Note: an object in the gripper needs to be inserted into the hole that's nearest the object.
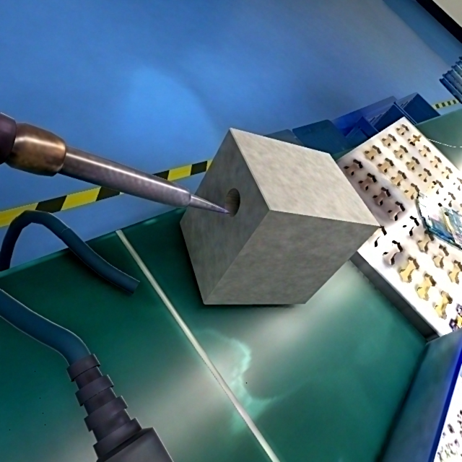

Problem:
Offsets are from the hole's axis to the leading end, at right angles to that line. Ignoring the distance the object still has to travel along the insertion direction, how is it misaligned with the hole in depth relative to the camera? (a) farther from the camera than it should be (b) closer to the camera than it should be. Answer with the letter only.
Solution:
b
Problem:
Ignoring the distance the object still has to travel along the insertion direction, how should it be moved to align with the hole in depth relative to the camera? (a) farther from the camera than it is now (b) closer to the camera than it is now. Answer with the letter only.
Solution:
a
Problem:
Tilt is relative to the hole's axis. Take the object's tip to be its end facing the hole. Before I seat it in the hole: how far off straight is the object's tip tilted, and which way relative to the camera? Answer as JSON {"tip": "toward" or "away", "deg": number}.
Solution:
{"tip": "away", "deg": 10}
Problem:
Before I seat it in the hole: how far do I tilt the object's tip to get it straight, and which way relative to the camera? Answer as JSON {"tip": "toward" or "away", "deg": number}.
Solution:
{"tip": "toward", "deg": 10}
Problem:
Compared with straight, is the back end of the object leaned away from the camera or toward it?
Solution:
Toward the camera
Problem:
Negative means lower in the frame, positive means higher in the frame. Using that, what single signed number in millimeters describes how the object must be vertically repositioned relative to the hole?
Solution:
+4 mm
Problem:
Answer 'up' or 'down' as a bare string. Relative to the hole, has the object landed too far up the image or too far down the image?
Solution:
down
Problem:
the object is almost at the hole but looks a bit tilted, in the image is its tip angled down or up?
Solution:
its tip is angled down.
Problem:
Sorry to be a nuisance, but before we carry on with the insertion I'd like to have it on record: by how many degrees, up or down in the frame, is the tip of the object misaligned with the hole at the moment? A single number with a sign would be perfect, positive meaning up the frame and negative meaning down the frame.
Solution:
-8°
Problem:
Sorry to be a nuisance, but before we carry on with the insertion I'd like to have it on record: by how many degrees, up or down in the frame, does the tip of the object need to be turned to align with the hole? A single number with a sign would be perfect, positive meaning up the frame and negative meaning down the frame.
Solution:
+8°
